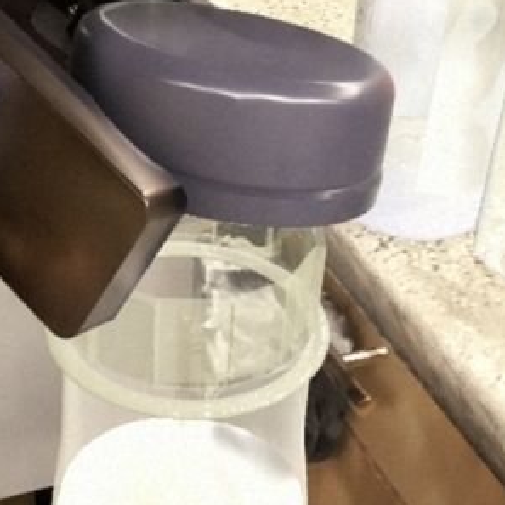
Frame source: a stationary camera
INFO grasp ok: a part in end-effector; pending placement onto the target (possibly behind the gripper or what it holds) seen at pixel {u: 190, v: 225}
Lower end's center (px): [217, 162]
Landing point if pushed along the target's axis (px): [214, 216]
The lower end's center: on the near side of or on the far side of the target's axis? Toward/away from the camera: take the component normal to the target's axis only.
Far side
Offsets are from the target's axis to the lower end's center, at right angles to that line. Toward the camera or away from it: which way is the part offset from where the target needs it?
Away
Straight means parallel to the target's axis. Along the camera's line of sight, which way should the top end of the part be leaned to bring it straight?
Toward the camera
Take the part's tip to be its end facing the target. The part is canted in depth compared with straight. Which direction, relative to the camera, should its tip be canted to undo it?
Away from the camera
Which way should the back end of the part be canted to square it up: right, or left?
It should be canted left.
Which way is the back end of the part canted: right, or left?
It's canted right.
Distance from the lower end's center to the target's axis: 3.9 mm
